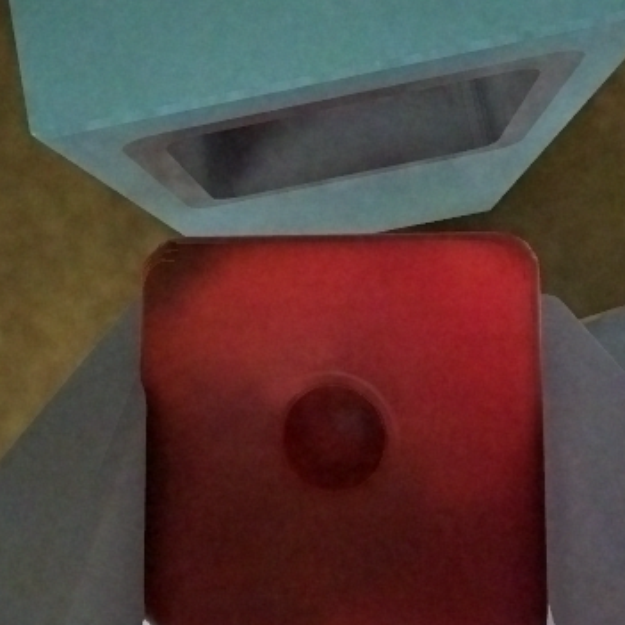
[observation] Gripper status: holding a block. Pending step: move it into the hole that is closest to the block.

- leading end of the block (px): [352, 248]
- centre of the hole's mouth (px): [353, 144]
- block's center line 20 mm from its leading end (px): [353, 454]
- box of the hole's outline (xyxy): [159, 63, 546, 201]
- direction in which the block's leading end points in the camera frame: [0.00, -0.99, 0.11]
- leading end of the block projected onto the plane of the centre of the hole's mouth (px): [330, 139]
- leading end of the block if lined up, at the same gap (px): [374, 248]
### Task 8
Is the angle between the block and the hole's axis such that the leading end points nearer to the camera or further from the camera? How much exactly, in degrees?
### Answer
nearer, 1°
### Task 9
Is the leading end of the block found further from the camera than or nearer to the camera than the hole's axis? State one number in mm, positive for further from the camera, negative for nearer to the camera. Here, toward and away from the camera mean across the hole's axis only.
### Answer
-4.9
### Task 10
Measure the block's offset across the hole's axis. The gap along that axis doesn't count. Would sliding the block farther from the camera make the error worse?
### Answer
No
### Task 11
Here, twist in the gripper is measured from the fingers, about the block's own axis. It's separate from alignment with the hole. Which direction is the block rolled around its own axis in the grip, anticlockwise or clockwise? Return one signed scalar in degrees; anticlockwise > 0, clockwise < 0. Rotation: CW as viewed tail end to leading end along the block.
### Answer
7
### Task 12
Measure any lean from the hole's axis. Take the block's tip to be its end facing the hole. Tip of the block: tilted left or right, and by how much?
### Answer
Right by 11°
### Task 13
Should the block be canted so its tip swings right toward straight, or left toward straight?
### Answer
Left
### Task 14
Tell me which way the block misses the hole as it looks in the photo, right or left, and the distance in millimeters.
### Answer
Left, 2.2 millimeters
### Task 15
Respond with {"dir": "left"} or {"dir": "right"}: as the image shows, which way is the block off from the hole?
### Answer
{"dir": "left"}
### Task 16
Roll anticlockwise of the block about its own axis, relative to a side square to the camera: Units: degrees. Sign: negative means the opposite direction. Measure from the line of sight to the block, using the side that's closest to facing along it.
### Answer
6
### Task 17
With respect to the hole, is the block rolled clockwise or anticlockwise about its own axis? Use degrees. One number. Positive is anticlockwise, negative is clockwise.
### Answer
6
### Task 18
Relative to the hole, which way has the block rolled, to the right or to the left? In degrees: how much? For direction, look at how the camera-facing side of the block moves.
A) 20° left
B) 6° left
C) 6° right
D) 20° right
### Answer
B
